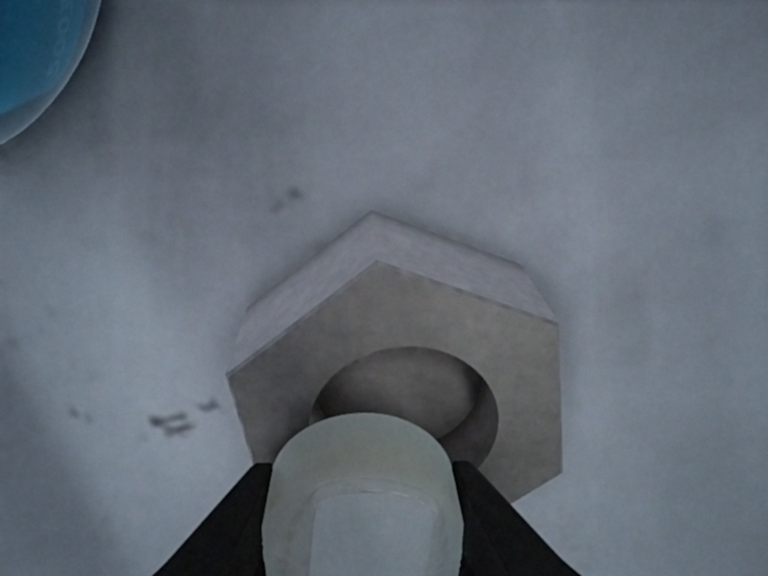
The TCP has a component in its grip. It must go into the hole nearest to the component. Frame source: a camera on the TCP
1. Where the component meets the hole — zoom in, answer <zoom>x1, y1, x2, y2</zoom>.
<zoom>150, 156, 570, 576</zoom>
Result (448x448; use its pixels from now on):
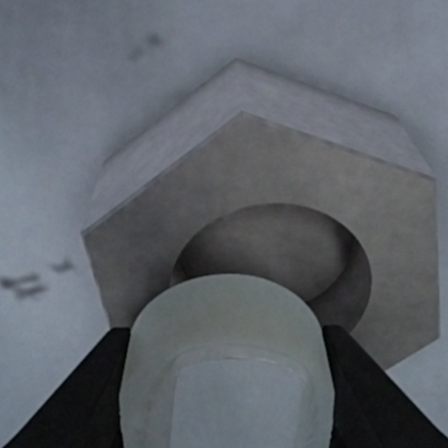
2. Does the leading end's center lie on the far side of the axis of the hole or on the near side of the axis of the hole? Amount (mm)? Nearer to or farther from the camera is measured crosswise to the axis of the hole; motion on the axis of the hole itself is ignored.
7.4 mm to the far side
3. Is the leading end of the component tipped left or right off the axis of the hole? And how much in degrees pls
1 degree right
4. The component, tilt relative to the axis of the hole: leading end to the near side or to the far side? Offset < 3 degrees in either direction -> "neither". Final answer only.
neither
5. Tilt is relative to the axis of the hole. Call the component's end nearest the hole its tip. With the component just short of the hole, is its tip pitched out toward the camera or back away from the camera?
Out toward the camera
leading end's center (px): (226, 351)
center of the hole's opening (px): (271, 290)
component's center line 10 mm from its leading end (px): (226, 400)
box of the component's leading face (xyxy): [128, 273, 323, 419]
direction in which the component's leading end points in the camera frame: [-0.04, -0.45, 0.89]
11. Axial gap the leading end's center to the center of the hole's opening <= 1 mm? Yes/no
no
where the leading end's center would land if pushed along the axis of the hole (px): (225, 329)
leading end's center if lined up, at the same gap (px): (274, 310)
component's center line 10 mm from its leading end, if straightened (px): (227, 399)
